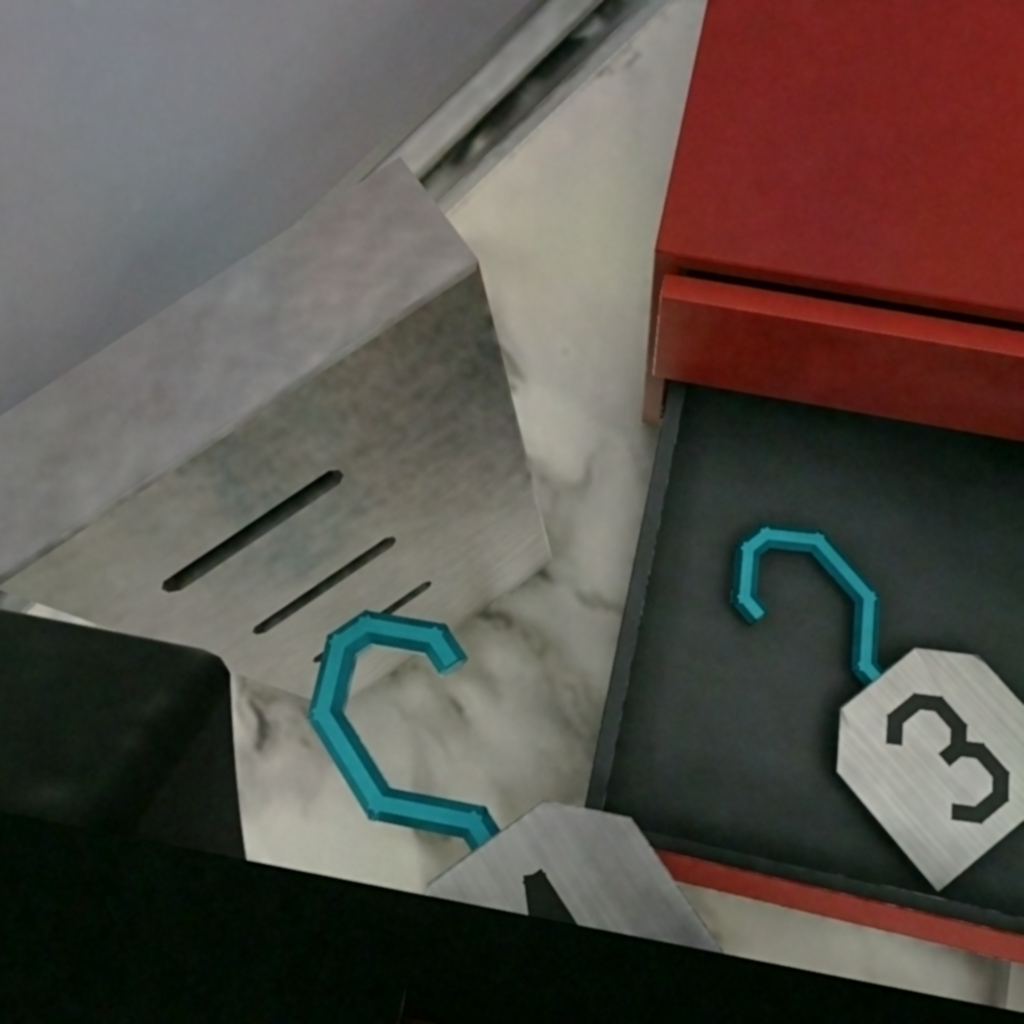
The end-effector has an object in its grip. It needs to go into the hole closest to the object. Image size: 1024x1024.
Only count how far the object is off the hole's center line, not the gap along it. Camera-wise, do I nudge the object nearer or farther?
nearer
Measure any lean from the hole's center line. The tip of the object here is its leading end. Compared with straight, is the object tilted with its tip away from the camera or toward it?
It's tilted with its tip away from the camera.
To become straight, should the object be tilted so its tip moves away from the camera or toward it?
It should be tilted so its tip moves toward the camera.
